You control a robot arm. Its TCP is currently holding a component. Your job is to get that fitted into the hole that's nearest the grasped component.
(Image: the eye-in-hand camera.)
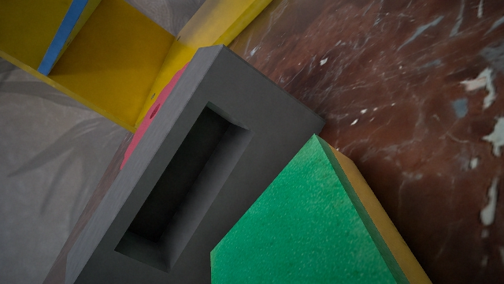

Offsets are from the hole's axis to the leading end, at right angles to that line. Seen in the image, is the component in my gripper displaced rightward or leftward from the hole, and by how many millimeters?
Rightward, 33.3 mm
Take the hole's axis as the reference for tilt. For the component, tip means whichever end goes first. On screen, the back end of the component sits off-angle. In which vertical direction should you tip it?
Up
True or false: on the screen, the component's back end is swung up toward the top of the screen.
False
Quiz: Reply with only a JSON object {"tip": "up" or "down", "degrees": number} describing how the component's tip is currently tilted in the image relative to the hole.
{"tip": "up", "degrees": 17}
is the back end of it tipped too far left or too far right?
left
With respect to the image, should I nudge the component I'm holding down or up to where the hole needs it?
up
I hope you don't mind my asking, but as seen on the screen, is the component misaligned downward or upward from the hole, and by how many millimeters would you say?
Downward, 5.7 mm
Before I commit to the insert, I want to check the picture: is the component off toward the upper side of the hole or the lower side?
It's off toward the lower side in the picture.
